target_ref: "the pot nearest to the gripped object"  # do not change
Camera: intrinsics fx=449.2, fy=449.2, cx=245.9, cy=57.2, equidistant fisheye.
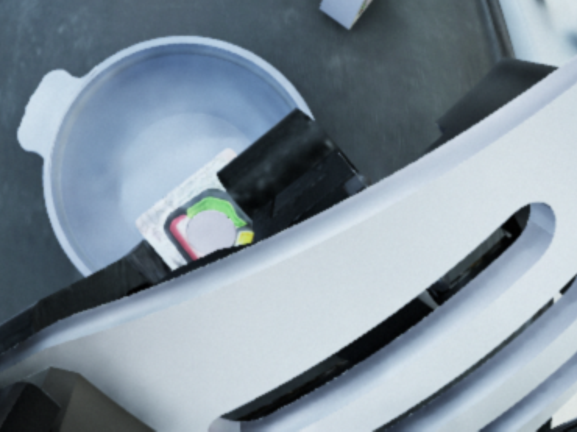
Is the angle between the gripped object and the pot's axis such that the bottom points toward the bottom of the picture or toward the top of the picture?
Up
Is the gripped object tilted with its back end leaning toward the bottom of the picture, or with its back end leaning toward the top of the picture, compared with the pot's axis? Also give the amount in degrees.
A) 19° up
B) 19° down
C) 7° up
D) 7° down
B
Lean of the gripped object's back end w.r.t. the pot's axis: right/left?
Left
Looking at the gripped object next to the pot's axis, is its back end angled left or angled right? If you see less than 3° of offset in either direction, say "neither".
Left
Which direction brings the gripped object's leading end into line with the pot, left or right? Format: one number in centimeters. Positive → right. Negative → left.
-1.7
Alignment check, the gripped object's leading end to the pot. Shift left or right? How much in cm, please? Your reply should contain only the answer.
1.7 cm left
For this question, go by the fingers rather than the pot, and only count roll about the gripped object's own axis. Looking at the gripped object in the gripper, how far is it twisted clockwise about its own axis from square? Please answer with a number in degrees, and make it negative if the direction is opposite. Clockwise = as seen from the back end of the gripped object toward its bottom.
-1
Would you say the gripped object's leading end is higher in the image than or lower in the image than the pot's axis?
Lower
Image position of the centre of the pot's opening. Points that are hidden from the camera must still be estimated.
(180, 169)
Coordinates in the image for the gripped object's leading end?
(220, 215)
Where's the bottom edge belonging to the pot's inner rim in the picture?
(176, 309)
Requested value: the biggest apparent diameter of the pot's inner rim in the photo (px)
267
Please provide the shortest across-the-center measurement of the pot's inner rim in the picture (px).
264
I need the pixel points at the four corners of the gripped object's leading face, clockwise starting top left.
(150, 206), (229, 145), (293, 221), (212, 279)
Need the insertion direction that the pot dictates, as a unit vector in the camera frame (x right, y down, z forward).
[-0.03, 0.40, 0.91]
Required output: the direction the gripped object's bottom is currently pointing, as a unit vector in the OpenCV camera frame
[0.07, 0.08, 0.99]
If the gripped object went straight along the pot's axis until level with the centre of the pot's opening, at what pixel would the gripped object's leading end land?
(221, 217)
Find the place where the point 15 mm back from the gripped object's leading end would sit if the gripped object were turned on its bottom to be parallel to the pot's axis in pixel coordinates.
(219, 212)
